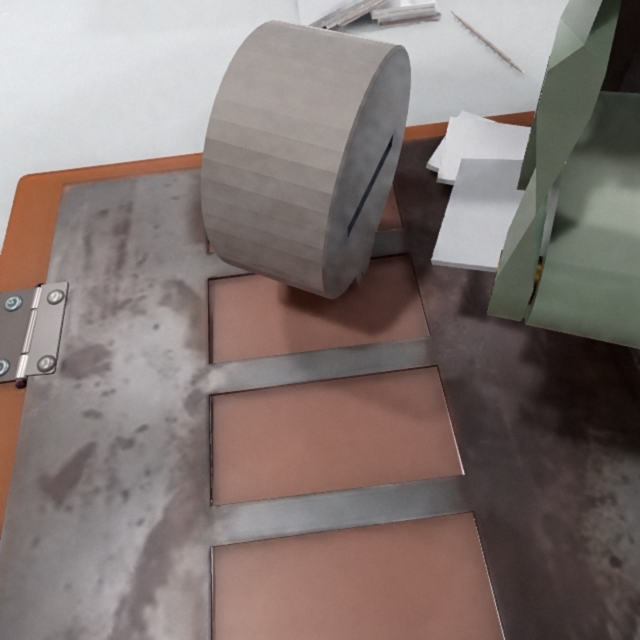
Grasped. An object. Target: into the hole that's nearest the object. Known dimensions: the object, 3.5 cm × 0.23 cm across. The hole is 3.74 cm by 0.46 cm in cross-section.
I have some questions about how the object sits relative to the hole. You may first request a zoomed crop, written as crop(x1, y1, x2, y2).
crop(280, 50, 550, 320)
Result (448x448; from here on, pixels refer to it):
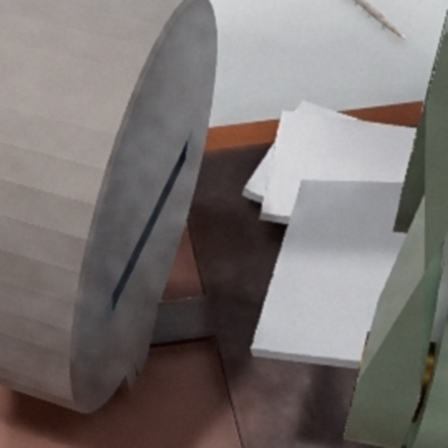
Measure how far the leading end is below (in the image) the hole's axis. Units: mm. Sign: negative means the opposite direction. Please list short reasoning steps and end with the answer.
Leading end at x=277, y=264, hole at x=151, y=222
Gap along the axis ≈ 22.6 mm
Pushed straight in, it lands at x=151, y=229
Its miss has a component of 6.5 px toward the bottom of the picture
Scale that way ≈ 6.02 px/mm
Offset = 6.5 / 6.02 = 1.1 mm
Answer: 1.1
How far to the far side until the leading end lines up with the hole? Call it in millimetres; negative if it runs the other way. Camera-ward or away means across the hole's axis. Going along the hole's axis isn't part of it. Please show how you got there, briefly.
Leading end at x=277, y=264, hole at x=151, y=222
Gap along the axis ≈ 22.6 mm
Pushed straight in, it lands at x=151, y=229
Its miss has a component of 1.5 px to the far side
Scale that way ≈ 1.17 px/mm
Offset = 1.5 / 1.17 = 1.3 mm
Answer: -1.3
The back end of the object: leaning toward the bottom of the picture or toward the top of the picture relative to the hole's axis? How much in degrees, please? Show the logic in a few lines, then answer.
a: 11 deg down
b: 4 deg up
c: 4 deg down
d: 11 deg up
Leading end at x=277, y=264
10 mm back along its center line: x=339, y=268
If it were straight, that would be at x=337, y=280
The difference has a component of 12.2 px toward the top of the picture
At about 6.39 px/mm, that's 12.2 / 6.39 = 1.9 mm
Its back end leans asin(1.9 / 10) = 11° that way, so its leading end points toward the bottom of the picture
Answer: d
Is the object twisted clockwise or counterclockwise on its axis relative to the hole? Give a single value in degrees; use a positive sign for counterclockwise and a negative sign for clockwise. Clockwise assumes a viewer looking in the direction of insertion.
6
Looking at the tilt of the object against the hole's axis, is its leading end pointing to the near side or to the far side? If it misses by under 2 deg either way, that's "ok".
far side
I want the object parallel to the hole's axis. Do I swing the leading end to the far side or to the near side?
near side
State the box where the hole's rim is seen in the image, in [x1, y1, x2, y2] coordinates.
[112, 138, 187, 313]
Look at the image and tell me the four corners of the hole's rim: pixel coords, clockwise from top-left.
x=187, y=138, x=185, y=158, x=112, y=313, x=112, y=295
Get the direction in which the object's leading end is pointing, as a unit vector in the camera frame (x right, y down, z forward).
[-0.89, -0.17, 0.43]
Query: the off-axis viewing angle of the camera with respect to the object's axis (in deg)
78 deg
